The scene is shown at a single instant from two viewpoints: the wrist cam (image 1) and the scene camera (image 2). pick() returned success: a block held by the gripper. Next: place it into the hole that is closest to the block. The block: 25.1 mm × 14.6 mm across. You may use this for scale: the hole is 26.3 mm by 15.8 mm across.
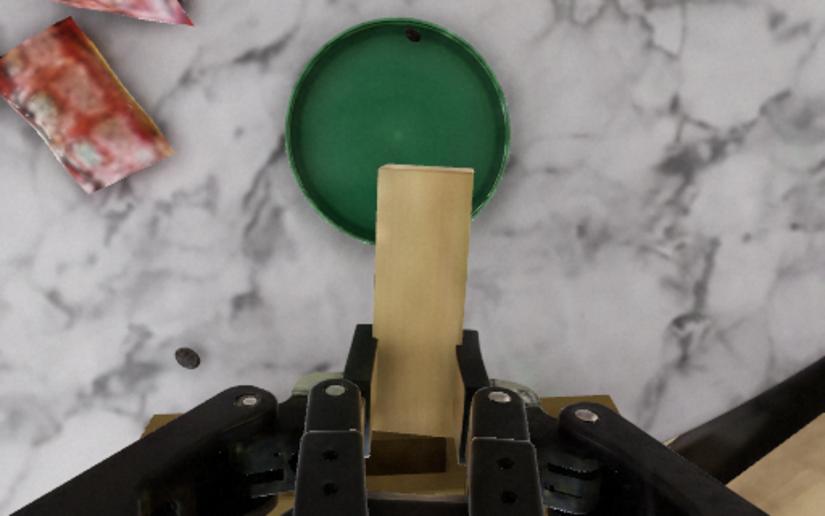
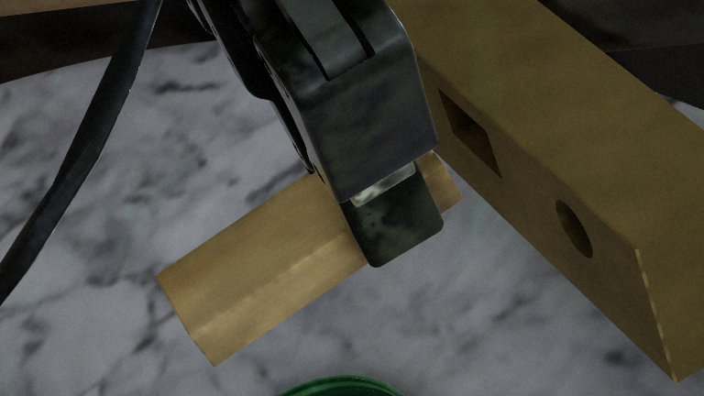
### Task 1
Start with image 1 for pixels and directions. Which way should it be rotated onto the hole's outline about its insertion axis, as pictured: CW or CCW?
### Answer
CCW
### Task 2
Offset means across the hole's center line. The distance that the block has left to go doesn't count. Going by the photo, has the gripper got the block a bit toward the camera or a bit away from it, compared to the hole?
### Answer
A bit away from the camera, 2.5 mm.
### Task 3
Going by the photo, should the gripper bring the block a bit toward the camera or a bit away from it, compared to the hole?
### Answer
A bit toward the camera, 2.5 mm.
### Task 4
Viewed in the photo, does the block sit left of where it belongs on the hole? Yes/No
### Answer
No
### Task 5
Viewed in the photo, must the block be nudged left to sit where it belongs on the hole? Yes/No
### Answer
Yes
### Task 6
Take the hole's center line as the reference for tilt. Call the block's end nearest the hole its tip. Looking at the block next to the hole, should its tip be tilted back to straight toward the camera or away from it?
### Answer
Its tip should be tilted back away from the camera.
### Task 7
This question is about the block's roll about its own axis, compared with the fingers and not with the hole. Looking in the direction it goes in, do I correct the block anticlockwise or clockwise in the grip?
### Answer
anticlockwise
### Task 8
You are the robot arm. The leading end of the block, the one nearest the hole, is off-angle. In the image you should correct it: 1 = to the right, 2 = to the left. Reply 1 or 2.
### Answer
1
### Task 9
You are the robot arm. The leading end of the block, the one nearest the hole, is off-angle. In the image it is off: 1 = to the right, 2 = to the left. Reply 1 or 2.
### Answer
2
